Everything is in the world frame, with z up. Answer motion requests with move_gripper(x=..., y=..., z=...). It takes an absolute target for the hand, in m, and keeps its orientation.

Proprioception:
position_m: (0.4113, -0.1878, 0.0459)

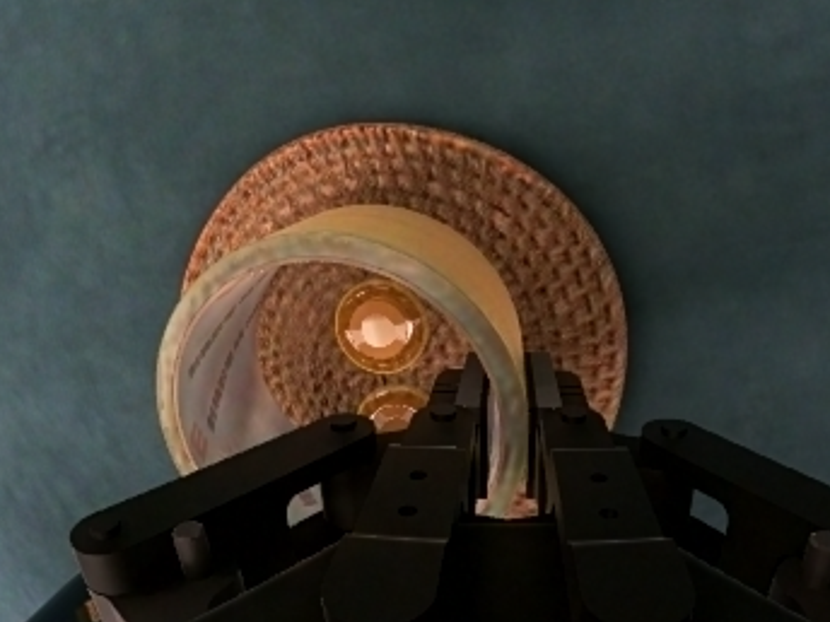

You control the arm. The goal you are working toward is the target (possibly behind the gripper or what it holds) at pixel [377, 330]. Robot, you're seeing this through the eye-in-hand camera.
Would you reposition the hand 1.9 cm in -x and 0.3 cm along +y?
move_gripper(x=0.3923, y=-0.1848, z=0.0459)
